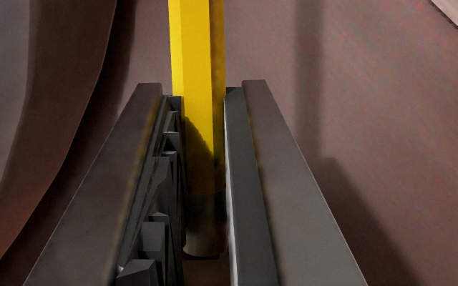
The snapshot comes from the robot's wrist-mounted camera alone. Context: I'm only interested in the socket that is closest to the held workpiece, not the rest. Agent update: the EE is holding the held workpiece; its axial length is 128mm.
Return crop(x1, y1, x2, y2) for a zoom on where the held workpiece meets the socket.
crop(50, 26, 310, 286)
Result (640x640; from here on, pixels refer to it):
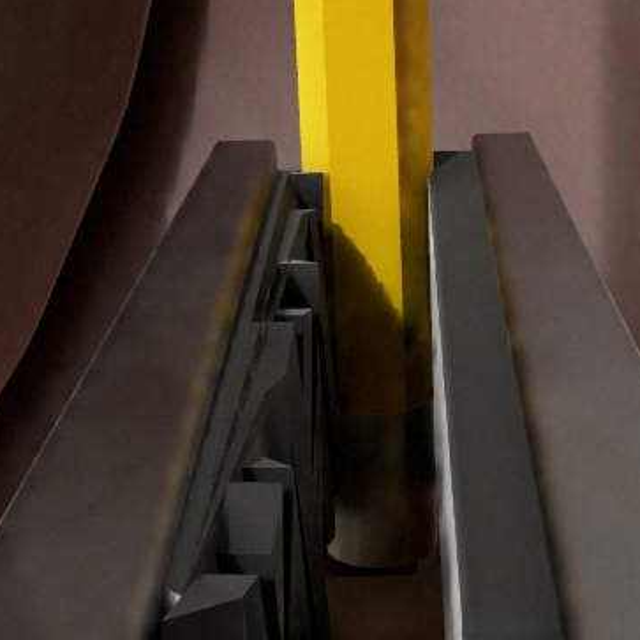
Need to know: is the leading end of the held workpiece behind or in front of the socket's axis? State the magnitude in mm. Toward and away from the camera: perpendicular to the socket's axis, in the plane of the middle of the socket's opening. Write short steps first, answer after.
Leading end at (382, 544), socket at (376, 545)
Gap along the axis ≈ 2.0 mm
Pushed straight in, it lands at (383, 572)
Its miss has a component of 26.6 px toward the viewer
Scale that way ≈ 6.35 px/mm
Offset = 26.6 / 6.35 = 4.2 mm
Answer: 4.2 mm in front
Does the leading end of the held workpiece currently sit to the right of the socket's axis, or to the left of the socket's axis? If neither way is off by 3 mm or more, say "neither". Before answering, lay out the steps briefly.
Leading end at (382, 544), socket at (376, 545)
Gap along the axis ≈ 2.0 mm
Pushed straight in, it lands at (383, 572)
Its miss has a component of 5.7 px to the right
Scale that way ≈ 14.93 px/mm
Offset = 5.7 / 14.93 = 0.4 mm
Answer: neither
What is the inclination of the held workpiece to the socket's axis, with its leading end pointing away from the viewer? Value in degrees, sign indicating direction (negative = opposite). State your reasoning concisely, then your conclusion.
If it were straight, the held workpiece would be seen about 66° from end-on
It's seen about 67° from end-on
Its rear end leans 67 - 66 = 1° away from the viewer, so its leading end points toward the viewer
Answer: -1
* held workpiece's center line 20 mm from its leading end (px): (370, 242)
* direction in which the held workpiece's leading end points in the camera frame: [0.03, 0.98, 0.21]
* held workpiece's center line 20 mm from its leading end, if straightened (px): (372, 243)
